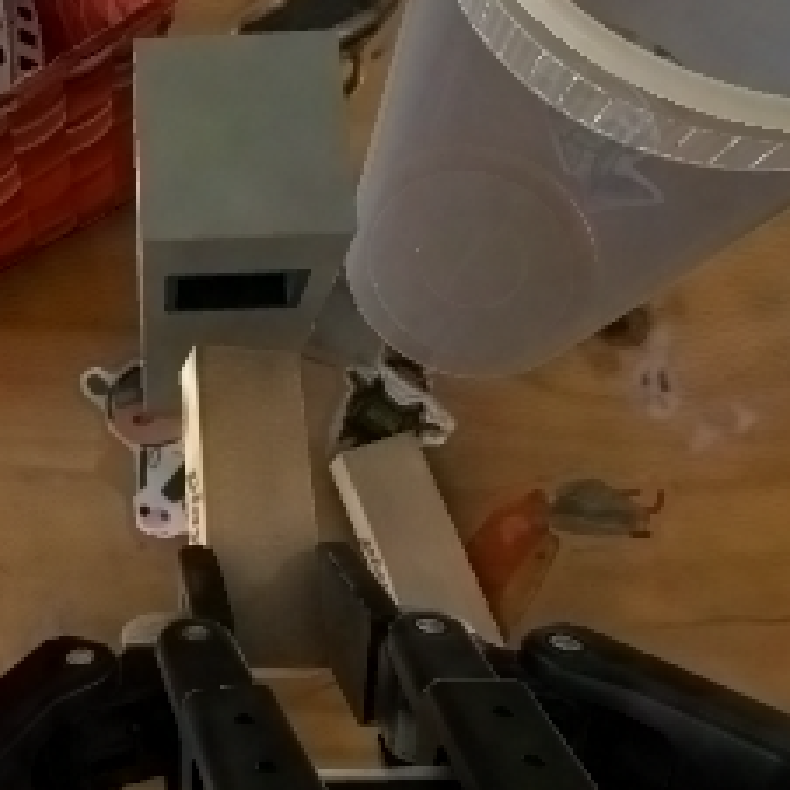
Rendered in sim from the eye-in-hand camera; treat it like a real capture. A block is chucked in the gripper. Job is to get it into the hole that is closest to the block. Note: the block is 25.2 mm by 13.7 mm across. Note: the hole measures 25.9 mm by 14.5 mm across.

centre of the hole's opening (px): (234, 292)
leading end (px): (237, 362)
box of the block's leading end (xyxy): [180, 342, 298, 380]
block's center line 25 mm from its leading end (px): (245, 457)
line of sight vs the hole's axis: 62°
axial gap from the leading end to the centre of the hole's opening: 10.2 mm
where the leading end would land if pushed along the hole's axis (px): (235, 322)
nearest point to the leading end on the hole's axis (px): (237, 334)
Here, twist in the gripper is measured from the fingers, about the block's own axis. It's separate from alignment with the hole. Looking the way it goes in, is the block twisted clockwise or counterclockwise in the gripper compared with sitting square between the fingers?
It's twisted clockwise in the gripper.
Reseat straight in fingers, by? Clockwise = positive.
-10°
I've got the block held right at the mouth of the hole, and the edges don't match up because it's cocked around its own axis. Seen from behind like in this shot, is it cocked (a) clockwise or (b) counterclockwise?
a
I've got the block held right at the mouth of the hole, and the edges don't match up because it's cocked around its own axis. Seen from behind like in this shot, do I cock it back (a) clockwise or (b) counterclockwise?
b
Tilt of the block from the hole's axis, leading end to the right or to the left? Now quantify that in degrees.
0°
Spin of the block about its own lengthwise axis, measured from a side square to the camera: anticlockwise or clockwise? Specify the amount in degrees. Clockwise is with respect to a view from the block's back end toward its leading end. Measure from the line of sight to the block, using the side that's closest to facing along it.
20° clockwise
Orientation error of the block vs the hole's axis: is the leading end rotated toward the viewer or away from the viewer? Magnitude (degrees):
8° away
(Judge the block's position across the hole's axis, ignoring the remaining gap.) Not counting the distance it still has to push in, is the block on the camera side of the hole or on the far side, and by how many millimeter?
On the far side, 15.4 mm.
